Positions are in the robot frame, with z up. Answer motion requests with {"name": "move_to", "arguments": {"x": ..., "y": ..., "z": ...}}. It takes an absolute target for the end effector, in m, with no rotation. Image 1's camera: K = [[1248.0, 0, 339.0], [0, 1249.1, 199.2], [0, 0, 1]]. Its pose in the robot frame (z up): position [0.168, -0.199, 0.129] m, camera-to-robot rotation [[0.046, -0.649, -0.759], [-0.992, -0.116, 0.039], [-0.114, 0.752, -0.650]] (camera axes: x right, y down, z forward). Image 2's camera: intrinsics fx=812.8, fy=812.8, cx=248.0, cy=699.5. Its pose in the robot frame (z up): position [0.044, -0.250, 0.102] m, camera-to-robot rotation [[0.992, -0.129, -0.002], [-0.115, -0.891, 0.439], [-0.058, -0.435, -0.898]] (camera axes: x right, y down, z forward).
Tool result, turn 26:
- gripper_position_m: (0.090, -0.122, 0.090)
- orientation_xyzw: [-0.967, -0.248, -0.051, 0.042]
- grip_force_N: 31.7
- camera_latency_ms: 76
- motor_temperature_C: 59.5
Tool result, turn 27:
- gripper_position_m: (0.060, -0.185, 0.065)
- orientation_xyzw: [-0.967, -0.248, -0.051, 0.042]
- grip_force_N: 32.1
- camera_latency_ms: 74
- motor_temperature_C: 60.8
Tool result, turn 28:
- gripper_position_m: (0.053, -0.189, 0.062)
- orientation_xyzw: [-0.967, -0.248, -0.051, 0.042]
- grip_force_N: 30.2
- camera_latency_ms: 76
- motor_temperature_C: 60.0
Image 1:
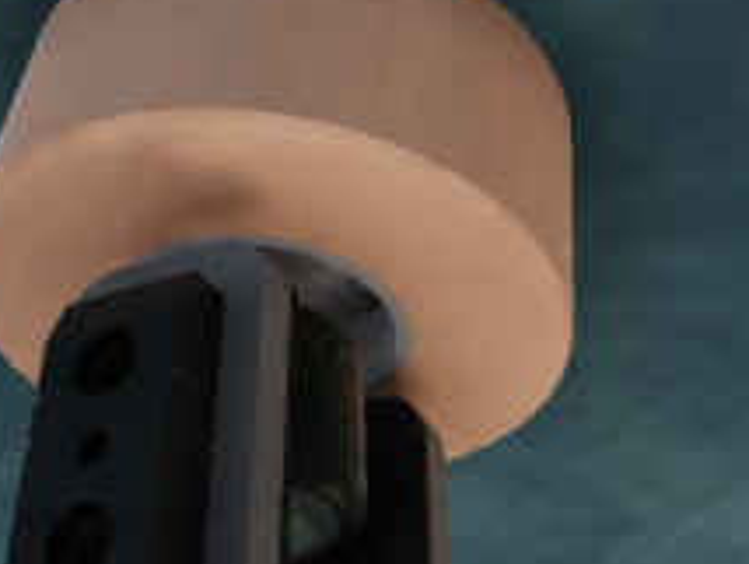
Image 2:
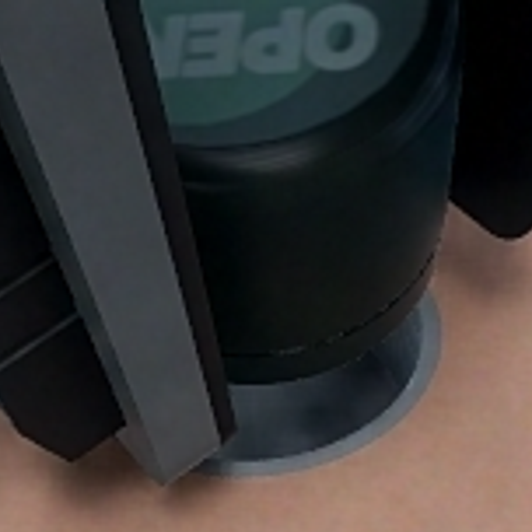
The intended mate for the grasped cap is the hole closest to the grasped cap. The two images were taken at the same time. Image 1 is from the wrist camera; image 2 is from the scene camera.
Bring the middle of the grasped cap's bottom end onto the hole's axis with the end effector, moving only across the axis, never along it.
{"name": "move_to", "arguments": {"x": 0.051, "y": -0.192, "z": 0.062}}
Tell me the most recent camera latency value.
76 ms
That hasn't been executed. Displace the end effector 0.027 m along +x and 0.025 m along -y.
{"name": "move_to", "arguments": {"x": 0.080, "y": -0.214, "z": 0.062}}
